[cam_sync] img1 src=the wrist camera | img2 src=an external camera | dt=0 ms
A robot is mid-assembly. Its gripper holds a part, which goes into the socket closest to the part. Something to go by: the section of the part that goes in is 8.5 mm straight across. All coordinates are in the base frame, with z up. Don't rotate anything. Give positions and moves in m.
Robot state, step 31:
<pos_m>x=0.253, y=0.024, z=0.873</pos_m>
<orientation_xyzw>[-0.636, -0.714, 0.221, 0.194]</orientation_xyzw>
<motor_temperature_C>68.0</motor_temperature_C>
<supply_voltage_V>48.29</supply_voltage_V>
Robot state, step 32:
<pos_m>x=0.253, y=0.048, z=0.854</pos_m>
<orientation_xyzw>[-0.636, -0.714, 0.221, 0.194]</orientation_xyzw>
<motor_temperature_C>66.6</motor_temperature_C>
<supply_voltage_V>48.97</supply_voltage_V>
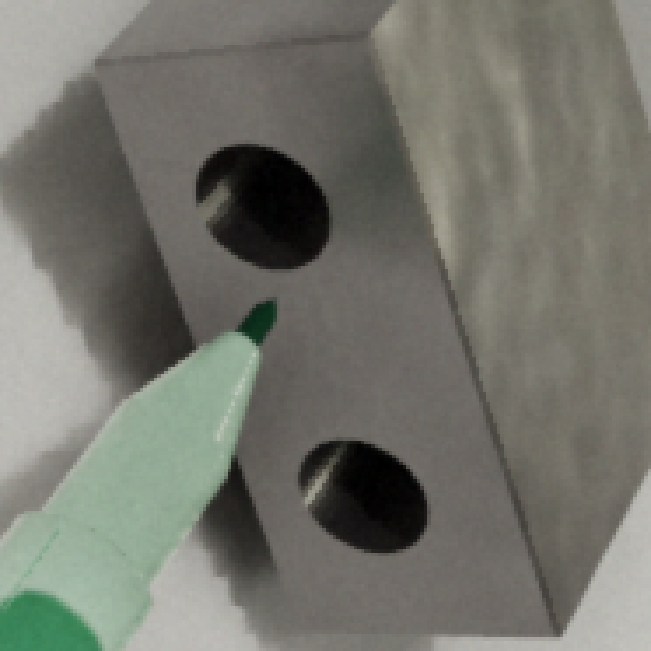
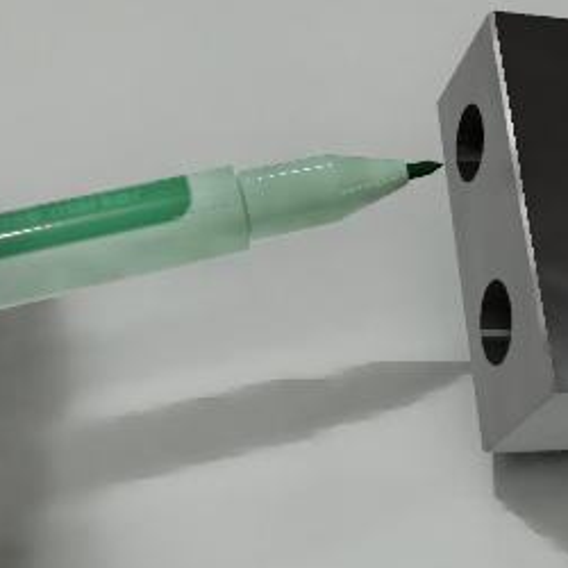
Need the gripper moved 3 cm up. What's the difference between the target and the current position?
x=0.000, y=0.000, z=0.030
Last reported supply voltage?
48.97 V
